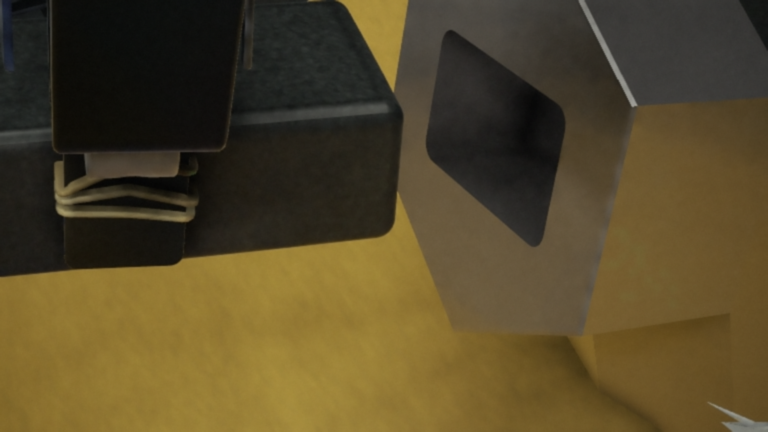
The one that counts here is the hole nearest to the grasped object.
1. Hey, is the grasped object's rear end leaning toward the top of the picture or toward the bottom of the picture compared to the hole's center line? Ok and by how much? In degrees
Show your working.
Leading end at [372, 113]
50 mm back along its center line: [132, 132]
If it were straight, that would be at [145, 127]
The difference has a component of 3.9 px toward the bottom of the picture
At about 5.08 px/mm, that's 3.9 / 5.08 = 0.8 mm
Its rear end leans asin(0.8 / 50) = 1° that way, so its leading end points toward the top of the picture
Final answer: 1° down
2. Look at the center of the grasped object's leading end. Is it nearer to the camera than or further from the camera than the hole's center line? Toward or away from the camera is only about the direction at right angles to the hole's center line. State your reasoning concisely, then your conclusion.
Leading end at [372, 113], hole at [490, 134]
Gap along the axis ≈ 30.3 mm
Pushed straight in, it lands at [493, 106]
Its miss has a component of 4.7 px nearer to the camera
Scale that way ≈ 2.47 px/mm
Offset = 4.7 / 2.47 = 1.9 mm
Final answer: nearer
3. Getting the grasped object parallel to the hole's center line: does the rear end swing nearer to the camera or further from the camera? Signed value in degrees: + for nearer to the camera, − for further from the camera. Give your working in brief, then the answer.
If it were straight, the grasped object would be seen about 62° from end-on
It's seen about 75° from end-on
Its rear end leans 75 - 62 = 13° further from the camera, so its leading end points nearer to the camera
Final answer: 13
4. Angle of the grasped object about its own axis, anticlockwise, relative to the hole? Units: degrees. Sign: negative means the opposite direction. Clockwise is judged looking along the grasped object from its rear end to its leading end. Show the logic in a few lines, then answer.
Across its leading end, its midline runs from [367, 172] to [377, 51]
Matched to the hole, that would run from [369, 176] to [374, 47]
So it's rolled about 7° clockwise
Final answer: -7
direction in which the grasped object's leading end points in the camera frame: [0.96, -0.10, 0.26]
